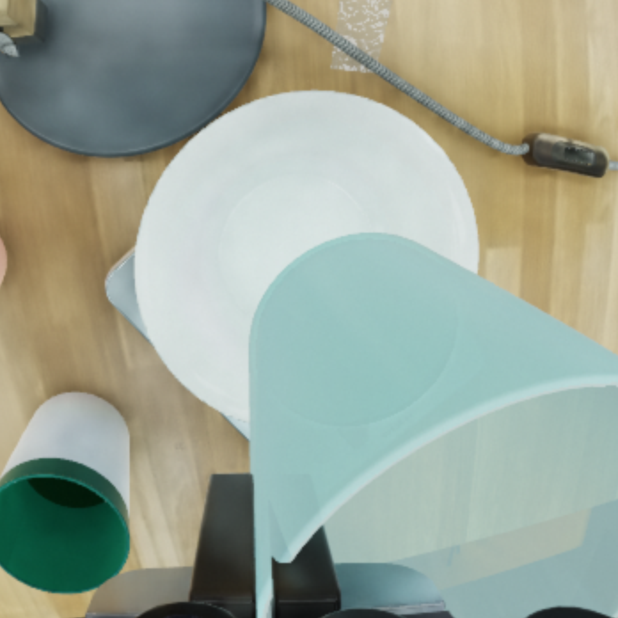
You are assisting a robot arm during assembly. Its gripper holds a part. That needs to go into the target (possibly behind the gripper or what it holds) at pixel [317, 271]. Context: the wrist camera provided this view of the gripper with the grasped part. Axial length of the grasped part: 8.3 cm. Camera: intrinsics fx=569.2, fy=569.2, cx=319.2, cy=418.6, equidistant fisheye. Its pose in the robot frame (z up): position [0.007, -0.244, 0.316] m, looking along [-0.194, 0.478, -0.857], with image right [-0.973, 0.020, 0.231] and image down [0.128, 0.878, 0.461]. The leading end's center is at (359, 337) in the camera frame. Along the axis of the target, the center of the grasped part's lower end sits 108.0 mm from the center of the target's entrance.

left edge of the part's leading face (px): (248, 346)
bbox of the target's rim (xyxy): [141, 97, 473, 425]
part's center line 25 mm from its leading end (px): (391, 388)
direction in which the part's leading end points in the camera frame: [-0.23, -0.57, 0.79]
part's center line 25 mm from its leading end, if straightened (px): (392, 375)
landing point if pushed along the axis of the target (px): (285, 254)

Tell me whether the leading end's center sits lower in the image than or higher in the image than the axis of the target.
higher

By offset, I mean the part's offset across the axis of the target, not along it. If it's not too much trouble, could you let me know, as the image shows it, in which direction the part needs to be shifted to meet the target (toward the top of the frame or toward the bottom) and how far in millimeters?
Toward the bottom of the frame, 8.7 mm

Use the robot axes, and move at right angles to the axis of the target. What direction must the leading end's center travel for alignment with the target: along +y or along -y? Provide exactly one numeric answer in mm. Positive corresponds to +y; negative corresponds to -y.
9.0

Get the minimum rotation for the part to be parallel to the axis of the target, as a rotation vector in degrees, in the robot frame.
[8, 0, 0]

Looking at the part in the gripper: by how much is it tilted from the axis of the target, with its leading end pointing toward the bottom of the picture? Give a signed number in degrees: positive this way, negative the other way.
-7.6

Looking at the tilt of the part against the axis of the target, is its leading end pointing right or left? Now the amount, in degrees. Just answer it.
0.1° right

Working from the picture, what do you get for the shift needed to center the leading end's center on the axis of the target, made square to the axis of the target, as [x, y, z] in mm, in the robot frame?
[-14.3, 9.0, 0.0]
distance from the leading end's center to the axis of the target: 16.8 mm
